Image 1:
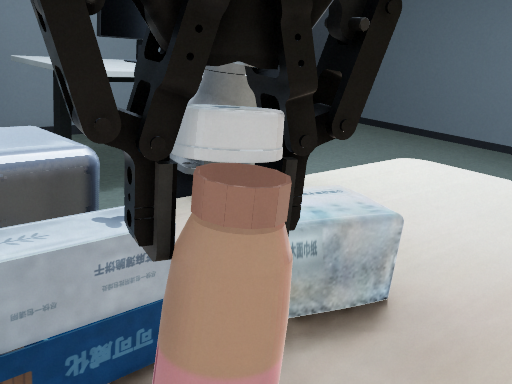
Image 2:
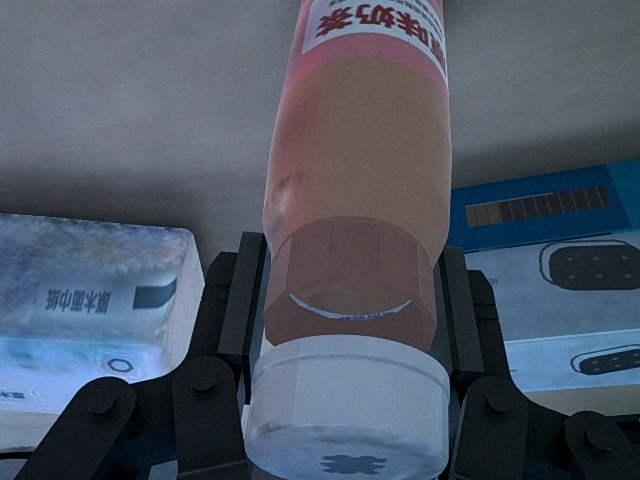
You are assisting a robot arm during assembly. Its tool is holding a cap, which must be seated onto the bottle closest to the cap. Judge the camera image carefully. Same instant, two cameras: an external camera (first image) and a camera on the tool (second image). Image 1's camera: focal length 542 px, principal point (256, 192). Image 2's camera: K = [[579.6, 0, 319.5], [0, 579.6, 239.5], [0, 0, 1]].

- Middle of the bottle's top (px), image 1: (243, 173)
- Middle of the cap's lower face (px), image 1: (226, 154)
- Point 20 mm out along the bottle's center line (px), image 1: (248, 117)
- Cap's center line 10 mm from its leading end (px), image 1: (228, 127)
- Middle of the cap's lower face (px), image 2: (350, 380)
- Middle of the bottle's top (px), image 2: (348, 332)
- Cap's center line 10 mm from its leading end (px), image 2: (348, 427)
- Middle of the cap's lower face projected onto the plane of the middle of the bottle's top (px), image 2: (350, 362)
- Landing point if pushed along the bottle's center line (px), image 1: (225, 166)

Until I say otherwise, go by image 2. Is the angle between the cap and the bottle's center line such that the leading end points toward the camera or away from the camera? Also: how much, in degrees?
5° toward

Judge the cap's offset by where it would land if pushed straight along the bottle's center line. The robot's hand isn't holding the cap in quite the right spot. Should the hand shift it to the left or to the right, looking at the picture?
It should shift it to the left.

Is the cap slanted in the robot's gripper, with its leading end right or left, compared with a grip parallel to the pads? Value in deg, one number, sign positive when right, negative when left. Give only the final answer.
1

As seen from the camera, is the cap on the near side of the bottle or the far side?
far

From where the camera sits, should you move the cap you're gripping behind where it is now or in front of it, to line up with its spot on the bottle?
In front

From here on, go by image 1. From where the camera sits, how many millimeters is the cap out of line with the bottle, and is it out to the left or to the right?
6 mm, to the left

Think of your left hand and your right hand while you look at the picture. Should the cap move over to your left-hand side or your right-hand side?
It should move over to the right-hand side.

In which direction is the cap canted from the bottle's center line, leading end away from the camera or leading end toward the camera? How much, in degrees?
5° toward

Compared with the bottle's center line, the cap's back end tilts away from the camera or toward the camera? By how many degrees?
5° away
